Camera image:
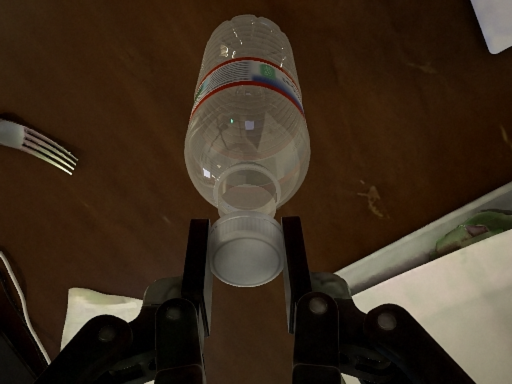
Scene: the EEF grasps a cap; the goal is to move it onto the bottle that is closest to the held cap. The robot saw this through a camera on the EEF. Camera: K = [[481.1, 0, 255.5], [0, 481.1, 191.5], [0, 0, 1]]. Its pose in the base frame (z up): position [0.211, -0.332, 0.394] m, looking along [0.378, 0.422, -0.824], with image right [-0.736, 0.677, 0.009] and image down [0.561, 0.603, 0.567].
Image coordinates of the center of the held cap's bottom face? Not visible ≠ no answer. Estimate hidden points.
x=246, y=239

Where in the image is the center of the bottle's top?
x=247, y=208

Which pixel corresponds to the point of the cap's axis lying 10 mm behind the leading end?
x=246, y=258

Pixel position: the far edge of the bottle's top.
x=246, y=231

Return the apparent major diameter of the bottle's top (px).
59

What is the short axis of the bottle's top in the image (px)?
47

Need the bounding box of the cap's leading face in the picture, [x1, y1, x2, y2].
[207, 209, 285, 266]

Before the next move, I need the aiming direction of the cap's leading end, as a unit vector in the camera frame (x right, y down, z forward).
[-0.02, -0.60, 0.80]

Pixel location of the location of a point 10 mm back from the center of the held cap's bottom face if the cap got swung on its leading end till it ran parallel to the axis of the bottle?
x=246, y=257

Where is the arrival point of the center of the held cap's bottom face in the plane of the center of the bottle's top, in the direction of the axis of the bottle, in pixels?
x=246, y=200

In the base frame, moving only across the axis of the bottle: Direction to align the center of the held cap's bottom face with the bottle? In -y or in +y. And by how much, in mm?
3.0 mm +y

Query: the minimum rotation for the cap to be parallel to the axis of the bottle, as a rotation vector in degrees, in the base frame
[2, -1, 0]

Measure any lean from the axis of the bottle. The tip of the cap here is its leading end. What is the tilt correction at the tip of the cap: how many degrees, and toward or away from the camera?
3° away from the camera

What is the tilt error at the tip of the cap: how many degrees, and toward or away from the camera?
3° toward the camera

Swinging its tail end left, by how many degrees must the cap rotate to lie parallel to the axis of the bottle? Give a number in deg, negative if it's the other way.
1

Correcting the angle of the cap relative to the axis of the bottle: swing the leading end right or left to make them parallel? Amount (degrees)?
1° right

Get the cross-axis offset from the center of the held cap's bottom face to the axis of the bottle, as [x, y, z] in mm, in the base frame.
[2.7, 3.0, 0.0]

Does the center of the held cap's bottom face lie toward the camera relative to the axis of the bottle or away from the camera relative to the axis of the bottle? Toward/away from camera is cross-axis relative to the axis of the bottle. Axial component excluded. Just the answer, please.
toward

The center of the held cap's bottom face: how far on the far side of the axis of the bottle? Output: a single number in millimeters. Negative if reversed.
-4.0

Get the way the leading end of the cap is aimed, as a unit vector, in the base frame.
[-0.02, -0.04, -1.00]
